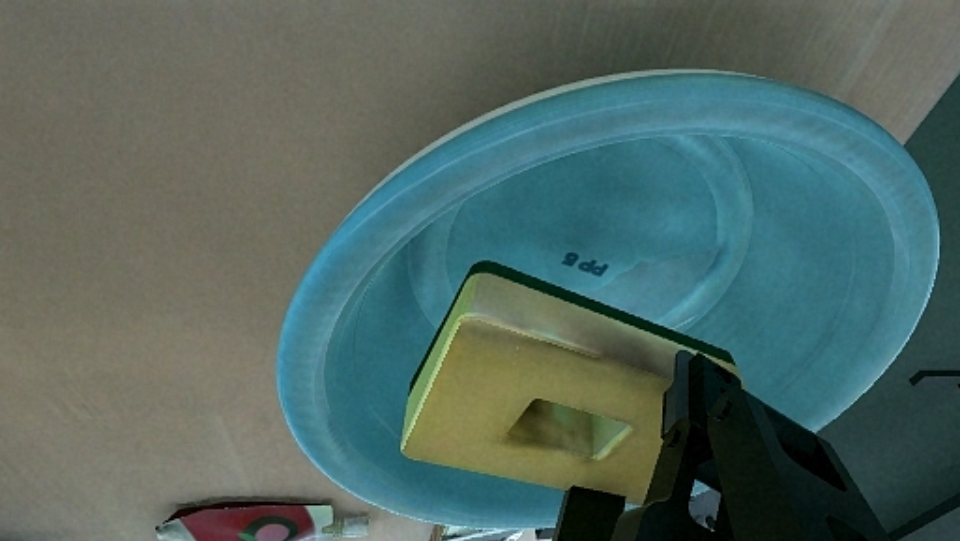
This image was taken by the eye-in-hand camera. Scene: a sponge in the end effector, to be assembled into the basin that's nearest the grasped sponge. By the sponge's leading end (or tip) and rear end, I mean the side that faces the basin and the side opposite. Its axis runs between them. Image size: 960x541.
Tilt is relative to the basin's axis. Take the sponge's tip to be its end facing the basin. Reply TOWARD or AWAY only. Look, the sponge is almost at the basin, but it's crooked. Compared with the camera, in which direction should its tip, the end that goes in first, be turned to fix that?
TOWARD
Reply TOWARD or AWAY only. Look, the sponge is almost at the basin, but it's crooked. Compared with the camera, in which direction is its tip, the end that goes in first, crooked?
AWAY
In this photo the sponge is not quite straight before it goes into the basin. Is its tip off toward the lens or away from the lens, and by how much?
Away from the lens, 6°
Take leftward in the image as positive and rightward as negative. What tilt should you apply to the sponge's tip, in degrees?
6°
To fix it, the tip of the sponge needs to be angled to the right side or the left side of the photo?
It needs to be angled to the left side.
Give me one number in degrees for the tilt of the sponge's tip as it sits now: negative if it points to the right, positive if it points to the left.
-6°
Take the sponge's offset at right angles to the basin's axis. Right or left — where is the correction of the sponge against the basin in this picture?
Right
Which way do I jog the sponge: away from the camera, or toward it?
away
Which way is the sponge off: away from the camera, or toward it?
toward
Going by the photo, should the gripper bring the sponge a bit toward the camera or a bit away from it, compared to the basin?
A bit away from the camera, 29.7 mm.
